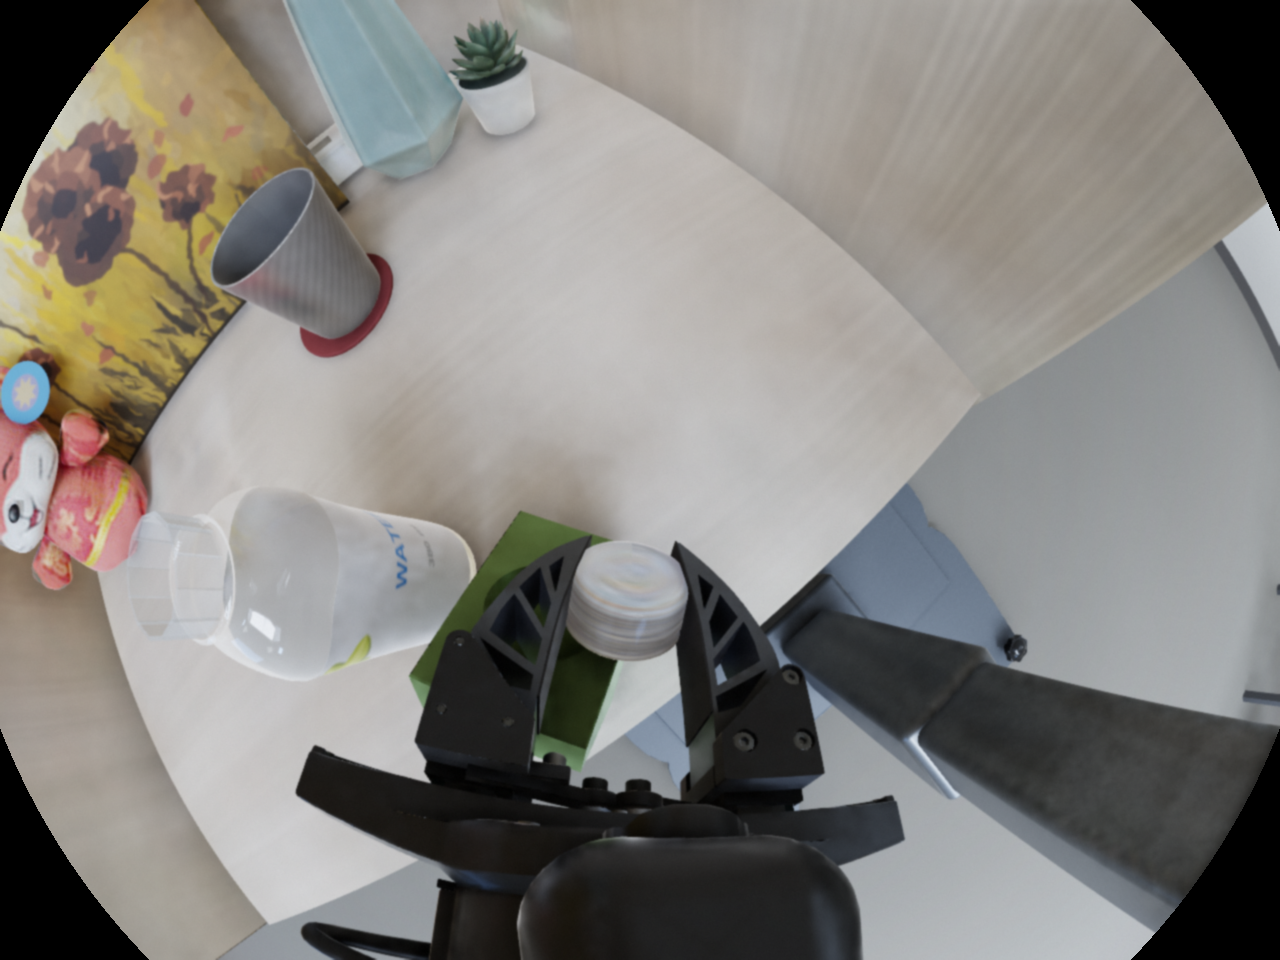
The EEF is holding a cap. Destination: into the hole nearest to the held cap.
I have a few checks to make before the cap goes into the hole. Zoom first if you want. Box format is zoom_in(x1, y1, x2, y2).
zoom_in(440, 430, 840, 830)
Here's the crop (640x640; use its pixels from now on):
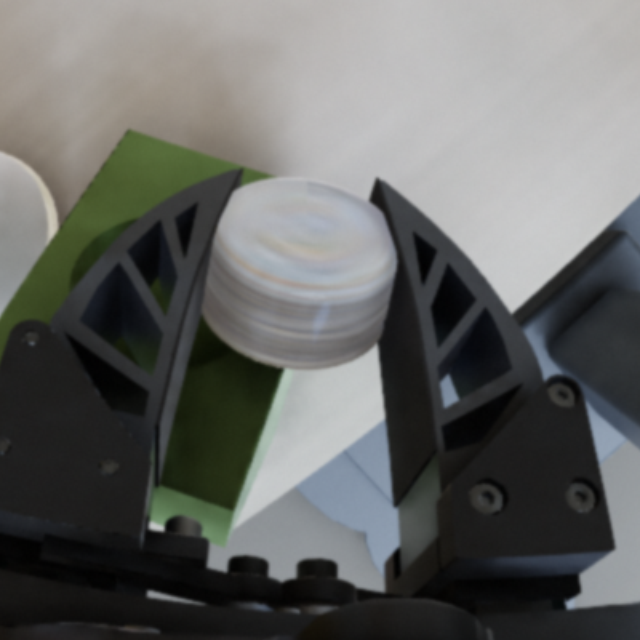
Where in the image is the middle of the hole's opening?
[164, 287]
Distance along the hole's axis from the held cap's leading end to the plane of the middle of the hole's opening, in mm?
10.9 mm
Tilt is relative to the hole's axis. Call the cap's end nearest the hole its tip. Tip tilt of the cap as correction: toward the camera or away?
As correction, the tip should be tilted 12° away from the camera.
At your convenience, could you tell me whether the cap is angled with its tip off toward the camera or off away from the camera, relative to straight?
Toward
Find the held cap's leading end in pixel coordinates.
[292, 302]
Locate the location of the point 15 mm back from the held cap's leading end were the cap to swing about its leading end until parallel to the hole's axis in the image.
[303, 259]
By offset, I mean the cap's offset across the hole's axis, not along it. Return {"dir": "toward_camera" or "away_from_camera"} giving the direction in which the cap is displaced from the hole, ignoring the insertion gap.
{"dir": "toward_camera"}
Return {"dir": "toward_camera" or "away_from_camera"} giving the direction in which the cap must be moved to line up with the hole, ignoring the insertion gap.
{"dir": "away_from_camera"}
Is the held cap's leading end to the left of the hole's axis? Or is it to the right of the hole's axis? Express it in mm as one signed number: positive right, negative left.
28.7
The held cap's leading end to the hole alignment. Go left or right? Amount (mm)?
28.7 mm left
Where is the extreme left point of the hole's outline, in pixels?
[72, 270]
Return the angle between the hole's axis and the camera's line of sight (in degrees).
36
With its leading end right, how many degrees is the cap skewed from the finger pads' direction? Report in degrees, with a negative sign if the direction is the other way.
0
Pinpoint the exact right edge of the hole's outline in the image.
[260, 302]
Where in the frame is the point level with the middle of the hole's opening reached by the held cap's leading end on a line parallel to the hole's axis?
[285, 330]
